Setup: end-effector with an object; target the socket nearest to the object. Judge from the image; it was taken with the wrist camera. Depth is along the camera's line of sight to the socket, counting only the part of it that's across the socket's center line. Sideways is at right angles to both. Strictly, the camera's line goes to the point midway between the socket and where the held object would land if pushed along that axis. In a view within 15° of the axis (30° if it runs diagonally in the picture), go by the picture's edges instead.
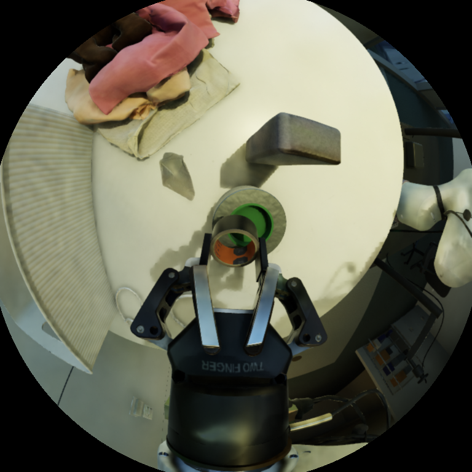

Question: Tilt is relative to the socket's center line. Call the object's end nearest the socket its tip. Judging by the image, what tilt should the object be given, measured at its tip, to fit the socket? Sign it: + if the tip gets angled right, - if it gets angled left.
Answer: -11°
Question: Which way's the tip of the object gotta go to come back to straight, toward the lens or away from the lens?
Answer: Away
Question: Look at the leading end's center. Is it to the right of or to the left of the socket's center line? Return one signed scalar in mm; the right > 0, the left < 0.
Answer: -18.7
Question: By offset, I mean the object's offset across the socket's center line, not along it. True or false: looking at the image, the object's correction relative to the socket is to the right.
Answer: True
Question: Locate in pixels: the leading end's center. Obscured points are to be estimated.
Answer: [235, 234]
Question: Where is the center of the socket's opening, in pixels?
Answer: [250, 226]
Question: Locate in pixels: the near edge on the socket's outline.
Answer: [242, 207]
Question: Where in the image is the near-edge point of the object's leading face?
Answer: [226, 215]
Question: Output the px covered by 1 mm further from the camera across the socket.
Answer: 0.8
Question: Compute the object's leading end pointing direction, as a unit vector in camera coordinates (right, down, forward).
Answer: [0.01, -0.58, 0.81]
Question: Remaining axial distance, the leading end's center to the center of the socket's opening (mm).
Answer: Hard to tell at this size: probably 17 to 38 mm. A closer look would settle it.
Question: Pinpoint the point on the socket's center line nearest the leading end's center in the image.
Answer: [254, 233]
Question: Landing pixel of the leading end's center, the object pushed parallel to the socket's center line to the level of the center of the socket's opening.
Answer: [233, 227]
